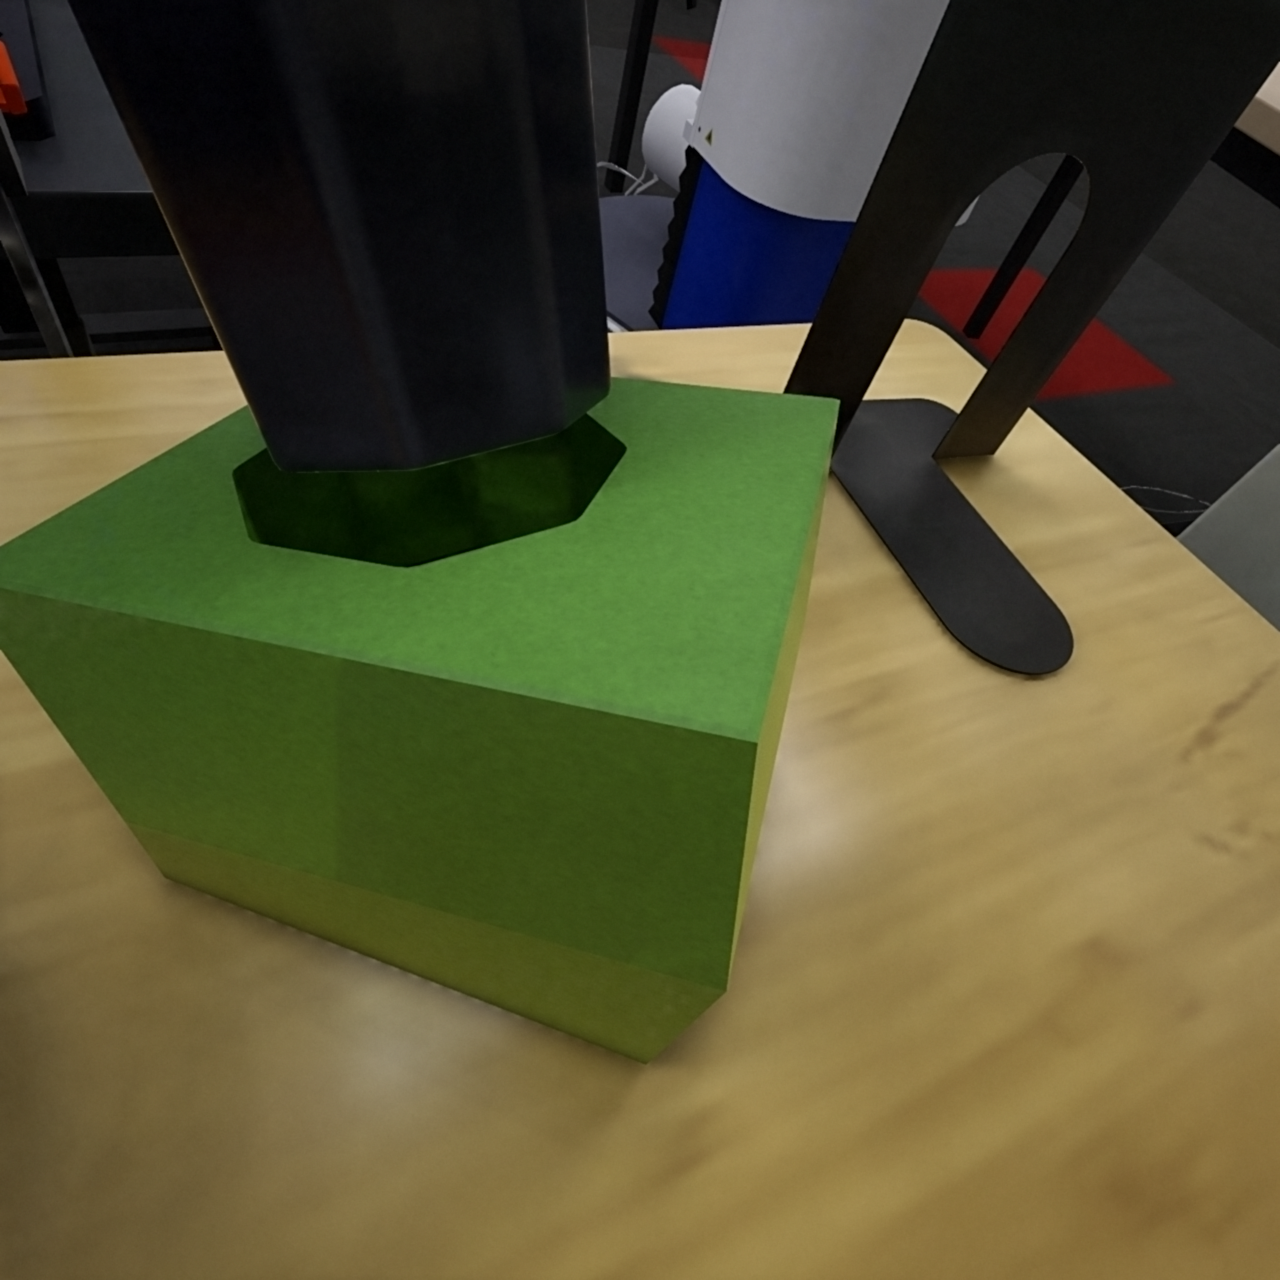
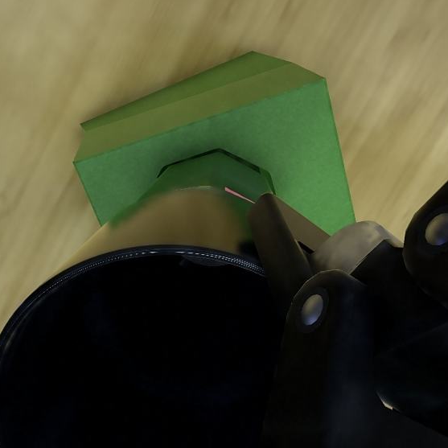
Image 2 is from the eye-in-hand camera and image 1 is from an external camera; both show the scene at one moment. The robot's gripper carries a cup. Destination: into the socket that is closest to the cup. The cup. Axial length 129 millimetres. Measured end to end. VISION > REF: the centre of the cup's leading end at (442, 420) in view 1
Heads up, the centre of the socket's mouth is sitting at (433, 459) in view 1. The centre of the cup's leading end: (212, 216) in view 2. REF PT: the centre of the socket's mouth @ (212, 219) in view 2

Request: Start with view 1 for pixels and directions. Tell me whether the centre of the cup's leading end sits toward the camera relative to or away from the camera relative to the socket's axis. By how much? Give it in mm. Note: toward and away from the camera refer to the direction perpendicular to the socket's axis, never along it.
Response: 2.5 mm away
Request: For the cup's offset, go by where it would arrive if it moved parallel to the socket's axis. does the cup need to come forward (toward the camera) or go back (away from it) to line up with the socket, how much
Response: forward, 2.5 mm
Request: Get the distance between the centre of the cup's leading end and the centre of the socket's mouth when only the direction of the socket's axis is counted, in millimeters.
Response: 5.2
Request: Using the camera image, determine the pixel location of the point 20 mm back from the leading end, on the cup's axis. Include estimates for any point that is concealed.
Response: (408, 286)
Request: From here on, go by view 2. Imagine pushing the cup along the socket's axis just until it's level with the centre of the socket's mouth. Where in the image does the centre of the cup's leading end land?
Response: (211, 211)
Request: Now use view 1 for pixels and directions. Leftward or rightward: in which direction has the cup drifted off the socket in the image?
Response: Rightward
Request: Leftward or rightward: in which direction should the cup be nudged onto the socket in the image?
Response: Leftward
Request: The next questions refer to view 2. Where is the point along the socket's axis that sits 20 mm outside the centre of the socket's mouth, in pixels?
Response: (217, 238)
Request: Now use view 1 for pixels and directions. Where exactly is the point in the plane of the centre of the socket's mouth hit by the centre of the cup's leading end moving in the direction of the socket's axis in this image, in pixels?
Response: (447, 450)
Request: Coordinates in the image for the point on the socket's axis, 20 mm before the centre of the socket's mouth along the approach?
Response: (408, 333)
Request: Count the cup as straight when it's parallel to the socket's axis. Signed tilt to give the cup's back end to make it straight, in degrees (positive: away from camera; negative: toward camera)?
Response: -10°
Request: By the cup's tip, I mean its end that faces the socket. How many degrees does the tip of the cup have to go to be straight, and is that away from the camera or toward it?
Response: 10°, away from the camera
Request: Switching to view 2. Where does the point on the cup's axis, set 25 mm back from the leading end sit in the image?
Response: (209, 237)
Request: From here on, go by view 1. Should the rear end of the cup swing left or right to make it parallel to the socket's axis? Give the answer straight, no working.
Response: Right
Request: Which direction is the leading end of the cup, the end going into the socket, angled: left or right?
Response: right
